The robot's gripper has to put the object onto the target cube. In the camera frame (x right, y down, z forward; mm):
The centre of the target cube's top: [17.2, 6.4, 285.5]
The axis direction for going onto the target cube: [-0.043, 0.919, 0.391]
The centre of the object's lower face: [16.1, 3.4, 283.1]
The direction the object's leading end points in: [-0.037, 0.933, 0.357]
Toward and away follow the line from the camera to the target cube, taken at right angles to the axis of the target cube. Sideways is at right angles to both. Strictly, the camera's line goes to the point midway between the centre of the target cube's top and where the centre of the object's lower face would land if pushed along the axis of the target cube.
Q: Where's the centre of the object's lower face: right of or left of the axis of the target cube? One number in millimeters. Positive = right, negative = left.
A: -1.2
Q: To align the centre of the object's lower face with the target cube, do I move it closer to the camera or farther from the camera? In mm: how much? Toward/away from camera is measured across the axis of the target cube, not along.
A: Farther, 1.1 mm
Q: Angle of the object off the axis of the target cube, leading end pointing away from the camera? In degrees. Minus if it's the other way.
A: -2
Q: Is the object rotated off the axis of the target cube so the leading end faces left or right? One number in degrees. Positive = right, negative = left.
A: 0
